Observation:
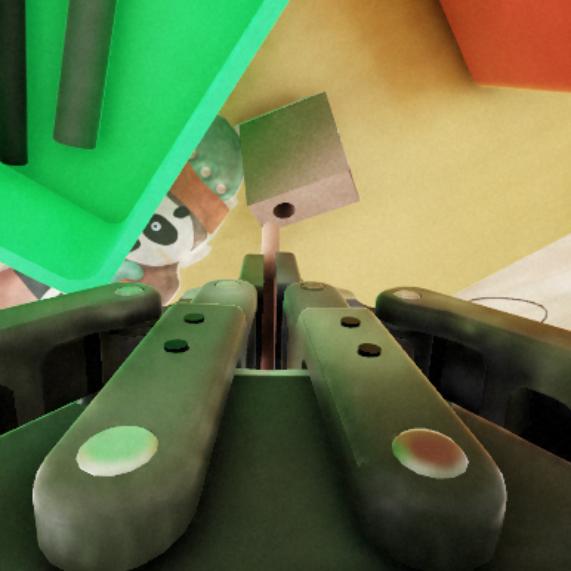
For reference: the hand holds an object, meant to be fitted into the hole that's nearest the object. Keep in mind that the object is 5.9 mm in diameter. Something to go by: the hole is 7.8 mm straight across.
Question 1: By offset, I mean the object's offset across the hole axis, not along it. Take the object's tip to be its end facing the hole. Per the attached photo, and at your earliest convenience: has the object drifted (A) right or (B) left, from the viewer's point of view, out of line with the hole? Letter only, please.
B
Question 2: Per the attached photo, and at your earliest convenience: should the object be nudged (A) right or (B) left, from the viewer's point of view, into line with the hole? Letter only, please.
A
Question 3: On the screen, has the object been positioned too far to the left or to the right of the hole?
It has been positioned too far to the left.
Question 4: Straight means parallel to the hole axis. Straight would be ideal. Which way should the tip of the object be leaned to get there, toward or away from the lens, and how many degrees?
Toward the lens, 2°
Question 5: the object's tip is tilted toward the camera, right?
no
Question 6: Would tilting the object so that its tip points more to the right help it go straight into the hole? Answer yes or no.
no
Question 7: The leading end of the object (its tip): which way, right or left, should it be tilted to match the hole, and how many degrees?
Left, 7°
